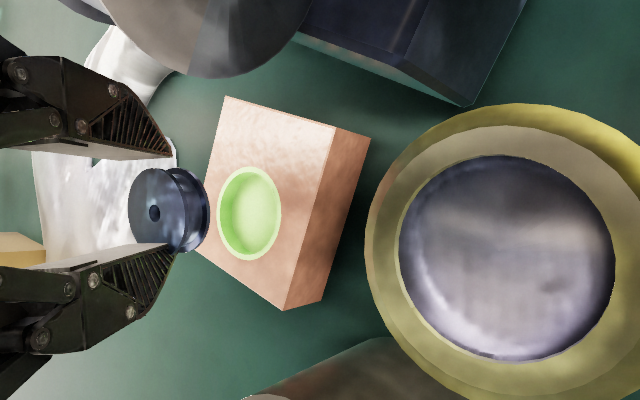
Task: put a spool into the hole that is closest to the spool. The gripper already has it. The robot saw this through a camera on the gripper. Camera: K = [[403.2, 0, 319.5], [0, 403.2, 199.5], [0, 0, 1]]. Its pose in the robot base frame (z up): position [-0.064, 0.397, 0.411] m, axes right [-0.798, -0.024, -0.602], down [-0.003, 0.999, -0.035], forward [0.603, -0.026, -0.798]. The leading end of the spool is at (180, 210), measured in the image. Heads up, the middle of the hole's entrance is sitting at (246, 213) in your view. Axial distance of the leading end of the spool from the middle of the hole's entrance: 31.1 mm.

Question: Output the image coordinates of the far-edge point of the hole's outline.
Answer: (219, 212)
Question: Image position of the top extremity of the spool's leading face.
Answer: (177, 167)
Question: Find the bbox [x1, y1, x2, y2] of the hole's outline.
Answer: [219, 172, 276, 254]
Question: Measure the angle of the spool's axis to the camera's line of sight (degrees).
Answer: 51
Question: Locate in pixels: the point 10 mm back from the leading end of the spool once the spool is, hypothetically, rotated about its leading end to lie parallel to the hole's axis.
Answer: (161, 209)
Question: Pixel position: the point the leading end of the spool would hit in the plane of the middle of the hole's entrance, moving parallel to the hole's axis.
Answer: (231, 210)
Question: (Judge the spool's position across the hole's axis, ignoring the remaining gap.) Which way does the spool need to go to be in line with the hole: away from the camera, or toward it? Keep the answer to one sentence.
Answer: It needs to go toward the camera.
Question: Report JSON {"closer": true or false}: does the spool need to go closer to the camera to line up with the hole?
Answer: {"closer": true}
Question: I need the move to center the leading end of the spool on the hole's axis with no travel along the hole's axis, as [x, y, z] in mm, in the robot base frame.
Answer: [-12.3, 0.9, 0.0]
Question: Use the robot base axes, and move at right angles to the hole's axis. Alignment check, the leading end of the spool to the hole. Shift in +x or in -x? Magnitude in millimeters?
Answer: 12.3 mm -x
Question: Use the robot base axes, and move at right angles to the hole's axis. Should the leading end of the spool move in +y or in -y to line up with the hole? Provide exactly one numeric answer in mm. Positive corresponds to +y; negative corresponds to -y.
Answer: 0.9
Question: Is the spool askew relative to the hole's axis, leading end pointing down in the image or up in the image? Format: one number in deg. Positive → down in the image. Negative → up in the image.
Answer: -7
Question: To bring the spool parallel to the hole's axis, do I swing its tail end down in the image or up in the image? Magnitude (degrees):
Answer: 7° up
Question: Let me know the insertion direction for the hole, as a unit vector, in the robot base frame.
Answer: [0.00, 0.00, -1.00]
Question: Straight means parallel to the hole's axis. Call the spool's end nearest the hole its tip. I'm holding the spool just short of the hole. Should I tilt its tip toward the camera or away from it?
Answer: Toward the camera.
